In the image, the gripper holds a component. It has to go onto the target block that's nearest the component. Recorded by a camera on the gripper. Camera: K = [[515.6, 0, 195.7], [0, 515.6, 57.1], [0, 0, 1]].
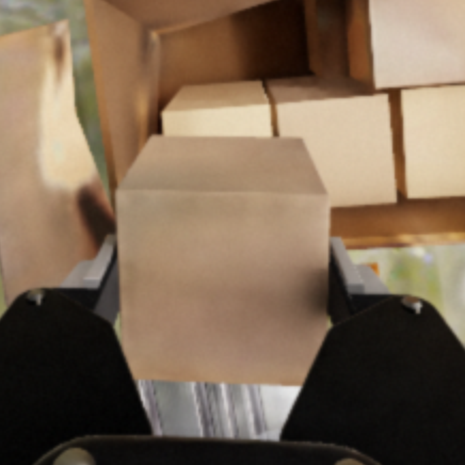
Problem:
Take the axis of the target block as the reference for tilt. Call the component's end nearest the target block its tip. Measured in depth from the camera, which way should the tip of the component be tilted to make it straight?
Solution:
Away from the camera

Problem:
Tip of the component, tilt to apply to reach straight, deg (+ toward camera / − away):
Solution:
-4°

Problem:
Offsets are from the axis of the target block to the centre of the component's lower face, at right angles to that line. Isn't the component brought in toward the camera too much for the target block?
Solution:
Yes

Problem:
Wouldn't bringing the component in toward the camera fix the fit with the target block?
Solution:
No

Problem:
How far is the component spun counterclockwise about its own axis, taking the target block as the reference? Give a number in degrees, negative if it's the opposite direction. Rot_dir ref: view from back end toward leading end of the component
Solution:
-4

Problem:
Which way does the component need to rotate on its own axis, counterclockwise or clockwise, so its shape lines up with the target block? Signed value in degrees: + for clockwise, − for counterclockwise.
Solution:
-4
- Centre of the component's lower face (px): [227, 206]
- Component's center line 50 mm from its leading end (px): [226, 280]
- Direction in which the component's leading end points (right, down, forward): [0.06, -0.14, 0.99]
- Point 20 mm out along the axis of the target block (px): [217, 173]

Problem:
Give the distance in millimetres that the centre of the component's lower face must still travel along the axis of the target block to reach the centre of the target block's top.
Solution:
Can't tell exactly at this size: roughly 48 to 76 mm. A closer look would settle it.
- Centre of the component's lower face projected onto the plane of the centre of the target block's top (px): [229, 158]
